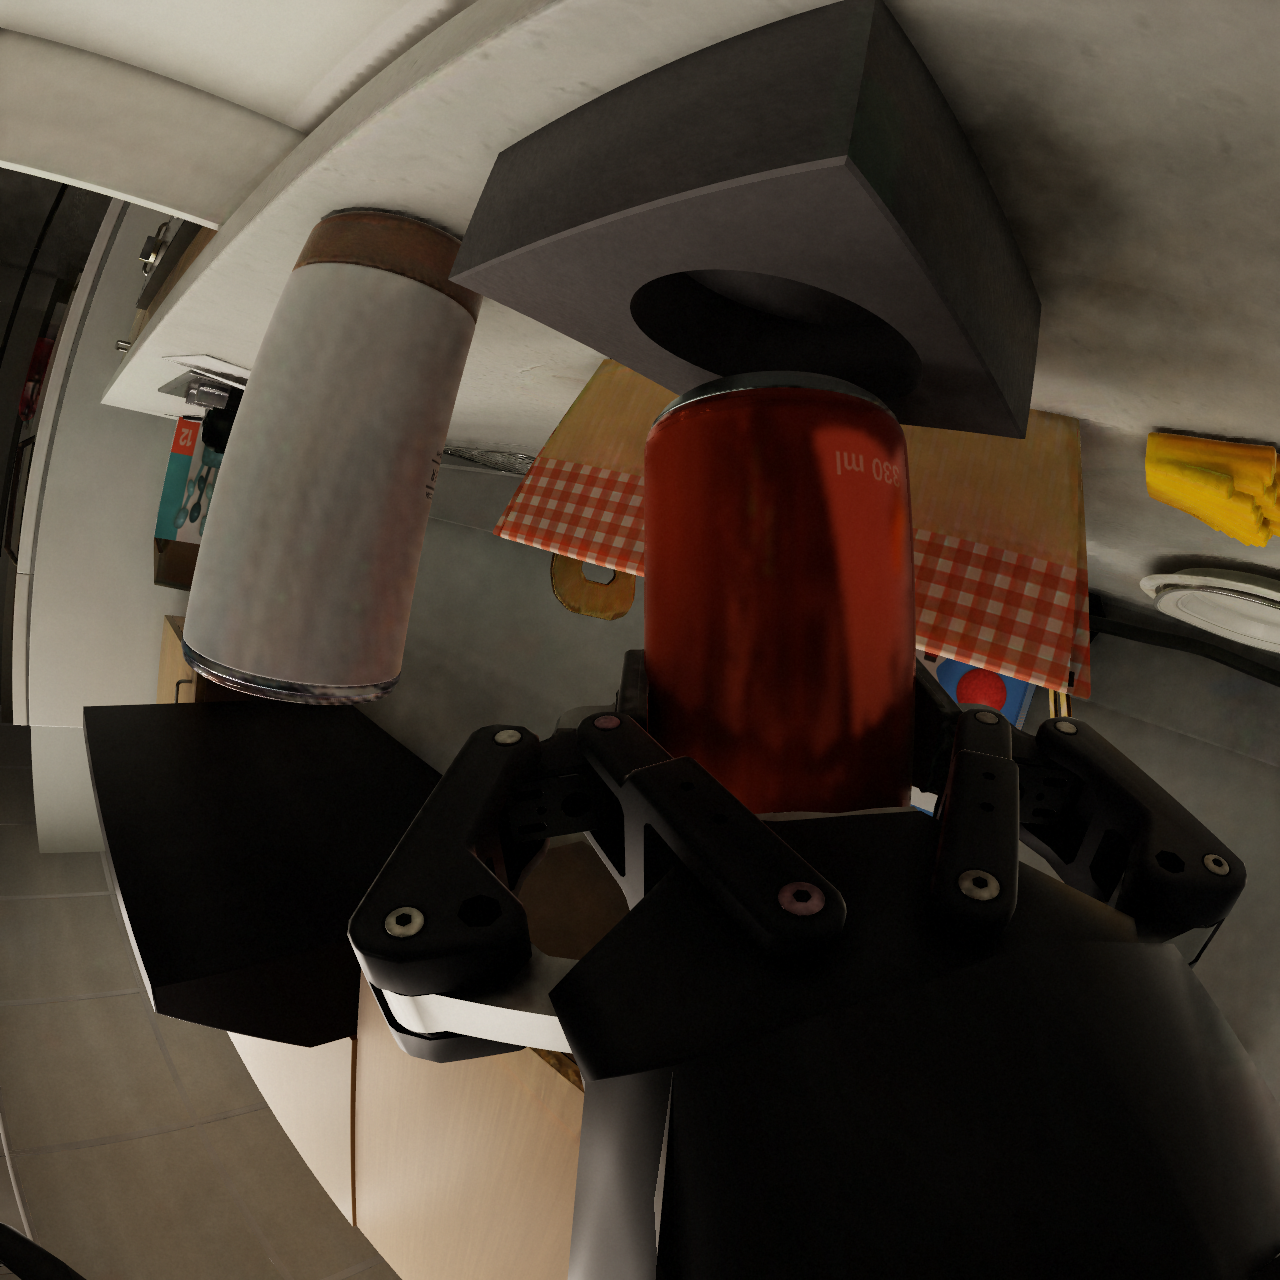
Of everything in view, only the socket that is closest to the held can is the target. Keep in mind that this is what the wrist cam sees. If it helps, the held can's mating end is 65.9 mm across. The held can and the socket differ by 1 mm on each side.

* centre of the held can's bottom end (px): (773, 411)
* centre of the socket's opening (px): (775, 345)
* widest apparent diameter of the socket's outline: 301 px
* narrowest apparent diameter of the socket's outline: 112 px
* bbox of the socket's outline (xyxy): [630, 269, 922, 403]
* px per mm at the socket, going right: 4.4
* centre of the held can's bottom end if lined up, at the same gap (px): (766, 382)
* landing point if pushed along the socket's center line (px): (781, 378)
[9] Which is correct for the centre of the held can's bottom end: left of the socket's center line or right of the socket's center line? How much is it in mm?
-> 3.4 mm right
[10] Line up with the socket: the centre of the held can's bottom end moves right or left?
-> left
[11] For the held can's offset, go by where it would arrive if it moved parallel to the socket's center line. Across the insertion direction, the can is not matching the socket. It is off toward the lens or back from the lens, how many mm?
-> Back from the lens, 21.0 mm.
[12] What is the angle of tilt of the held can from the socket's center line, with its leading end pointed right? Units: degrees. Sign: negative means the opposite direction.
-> -16
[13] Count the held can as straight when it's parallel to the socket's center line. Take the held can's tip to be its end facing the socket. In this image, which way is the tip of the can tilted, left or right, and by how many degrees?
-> Left, 16 degrees
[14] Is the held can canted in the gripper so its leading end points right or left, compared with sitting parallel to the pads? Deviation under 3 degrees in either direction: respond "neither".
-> neither
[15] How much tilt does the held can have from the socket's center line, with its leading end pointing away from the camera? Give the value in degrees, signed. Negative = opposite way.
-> 6
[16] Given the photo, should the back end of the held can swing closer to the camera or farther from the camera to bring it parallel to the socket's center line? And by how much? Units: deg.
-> 6 degrees farther
